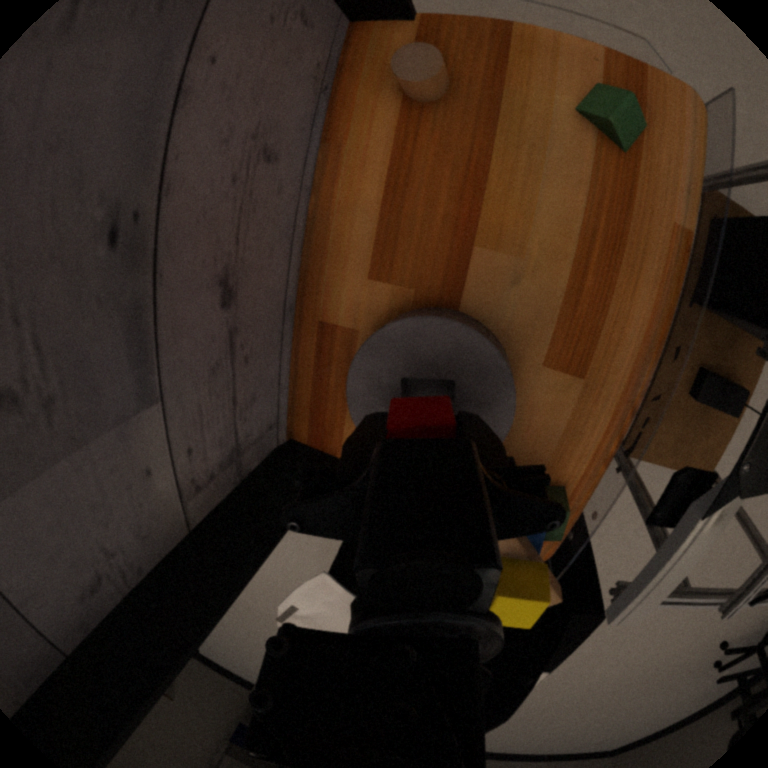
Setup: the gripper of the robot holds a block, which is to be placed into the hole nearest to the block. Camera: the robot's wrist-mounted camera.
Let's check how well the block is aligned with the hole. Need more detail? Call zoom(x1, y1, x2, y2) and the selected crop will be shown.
zoom(340, 360, 480, 500)
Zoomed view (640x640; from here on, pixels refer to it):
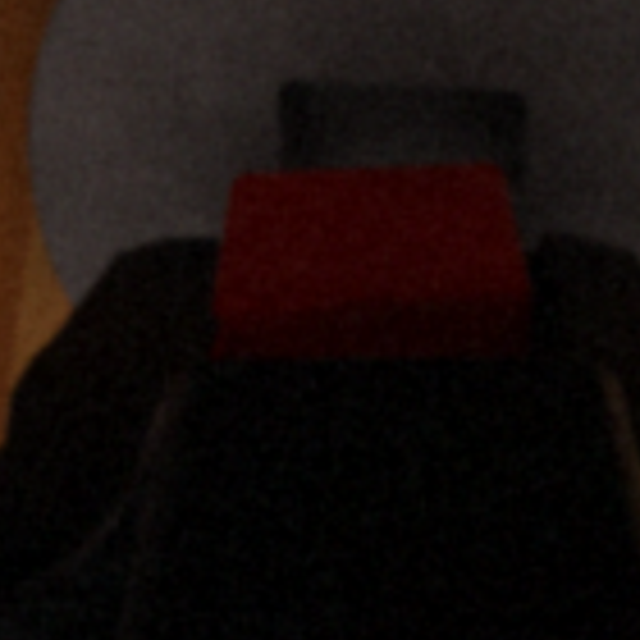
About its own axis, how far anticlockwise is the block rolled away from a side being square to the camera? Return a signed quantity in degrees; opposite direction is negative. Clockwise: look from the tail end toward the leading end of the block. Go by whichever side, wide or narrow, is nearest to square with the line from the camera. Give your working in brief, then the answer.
Across its leading end, its midline runs from (242, 285) to (503, 273)
Square to the camera, that would run from (241, 282) to (503, 277)
So it's rolled about 2° anticlockwise
Answer: 2
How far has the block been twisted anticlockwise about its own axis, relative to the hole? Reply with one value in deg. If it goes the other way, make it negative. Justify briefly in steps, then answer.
Across its leading end, its midline runs from (242, 285) to (503, 273)
Matched to the hole, that would run from (241, 281) to (503, 277)
So it's rolled about 2° anticlockwise
Answer: 2
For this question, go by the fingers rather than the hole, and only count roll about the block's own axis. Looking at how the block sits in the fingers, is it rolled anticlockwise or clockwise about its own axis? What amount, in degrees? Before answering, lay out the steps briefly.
Across its leading end, its midline runs from (242, 285) to (503, 273)
Square in the fingers, that would run from (241, 280) to (503, 279)
So it's rolled about 3° anticlockwise
Answer: Anticlockwise, 3°
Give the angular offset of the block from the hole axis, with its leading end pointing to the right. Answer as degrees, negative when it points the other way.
-11
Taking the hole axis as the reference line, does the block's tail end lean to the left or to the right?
Right
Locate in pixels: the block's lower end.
(372, 280)
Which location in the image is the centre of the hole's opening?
(402, 198)
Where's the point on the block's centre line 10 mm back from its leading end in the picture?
(373, 326)
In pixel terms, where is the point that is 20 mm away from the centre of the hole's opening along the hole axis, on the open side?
(373, 269)
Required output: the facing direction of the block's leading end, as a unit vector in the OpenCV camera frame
[0.09, -0.40, 0.91]
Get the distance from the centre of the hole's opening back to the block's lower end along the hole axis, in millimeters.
21.8 mm
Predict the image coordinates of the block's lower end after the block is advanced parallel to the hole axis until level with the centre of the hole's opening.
(403, 200)
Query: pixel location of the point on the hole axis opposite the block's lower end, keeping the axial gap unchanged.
(371, 277)
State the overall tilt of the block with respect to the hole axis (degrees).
11°
